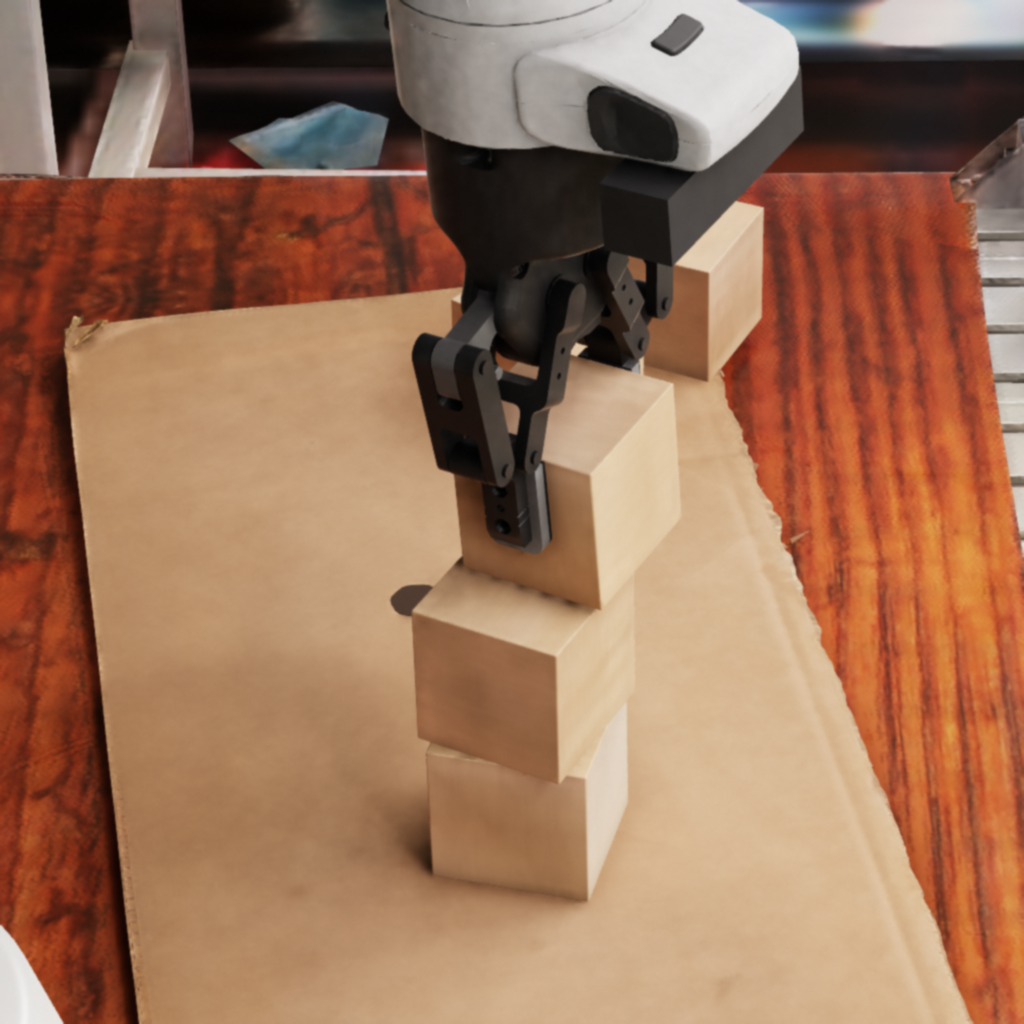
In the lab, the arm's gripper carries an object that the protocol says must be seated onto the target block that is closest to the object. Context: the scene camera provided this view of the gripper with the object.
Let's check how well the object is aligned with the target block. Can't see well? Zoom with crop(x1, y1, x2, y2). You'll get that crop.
crop(330, 370, 810, 850)
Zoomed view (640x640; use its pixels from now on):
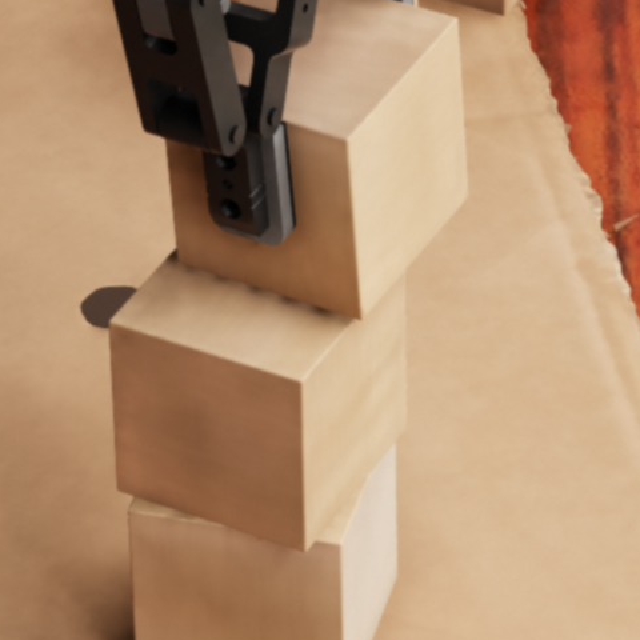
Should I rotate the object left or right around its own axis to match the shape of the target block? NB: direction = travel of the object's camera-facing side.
Right
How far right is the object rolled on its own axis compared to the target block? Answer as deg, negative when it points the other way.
-2
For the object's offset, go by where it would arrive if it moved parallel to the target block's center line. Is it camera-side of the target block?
No.
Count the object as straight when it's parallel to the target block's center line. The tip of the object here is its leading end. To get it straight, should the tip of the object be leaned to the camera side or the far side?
Lean it 2° to the camera side.
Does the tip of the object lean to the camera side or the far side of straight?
It leans to the far side, by 2°.
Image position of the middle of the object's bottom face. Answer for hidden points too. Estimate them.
[323, 230]
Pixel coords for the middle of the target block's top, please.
[257, 290]
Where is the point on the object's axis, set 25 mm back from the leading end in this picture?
[317, 157]
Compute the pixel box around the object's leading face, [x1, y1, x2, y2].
[176, 142, 469, 321]
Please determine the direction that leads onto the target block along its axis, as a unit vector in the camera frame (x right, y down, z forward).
[0.03, 0.81, 0.58]
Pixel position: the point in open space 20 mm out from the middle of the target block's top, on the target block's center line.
[256, 230]
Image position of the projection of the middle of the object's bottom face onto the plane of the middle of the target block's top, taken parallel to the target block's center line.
[324, 241]
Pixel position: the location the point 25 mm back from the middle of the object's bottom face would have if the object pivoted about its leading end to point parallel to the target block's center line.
[322, 155]
